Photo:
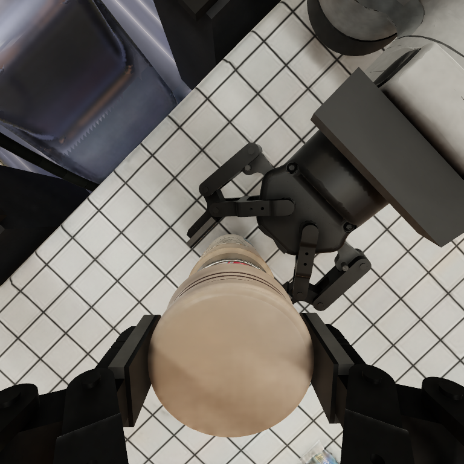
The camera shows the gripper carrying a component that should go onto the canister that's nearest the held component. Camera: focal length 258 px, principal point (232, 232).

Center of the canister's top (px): (231, 305)
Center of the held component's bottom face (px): (230, 326)
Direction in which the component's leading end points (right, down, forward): [-0.02, -0.15, 0.99]
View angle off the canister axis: 19 degrees
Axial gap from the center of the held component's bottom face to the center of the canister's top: 28.9 mm
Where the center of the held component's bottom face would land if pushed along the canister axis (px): (230, 306)
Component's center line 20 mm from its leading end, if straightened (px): (230, 346)
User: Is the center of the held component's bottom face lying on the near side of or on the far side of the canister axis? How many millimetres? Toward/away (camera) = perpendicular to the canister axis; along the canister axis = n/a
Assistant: 0.7 mm to the far side
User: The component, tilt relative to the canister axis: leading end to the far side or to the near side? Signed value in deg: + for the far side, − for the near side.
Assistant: -5
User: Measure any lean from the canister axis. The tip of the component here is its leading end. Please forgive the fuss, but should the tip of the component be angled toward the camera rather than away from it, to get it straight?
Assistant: No
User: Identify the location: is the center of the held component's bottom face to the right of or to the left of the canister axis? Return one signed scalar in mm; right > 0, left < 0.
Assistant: -0.5
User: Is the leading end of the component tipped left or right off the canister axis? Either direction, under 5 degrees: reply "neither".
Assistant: neither
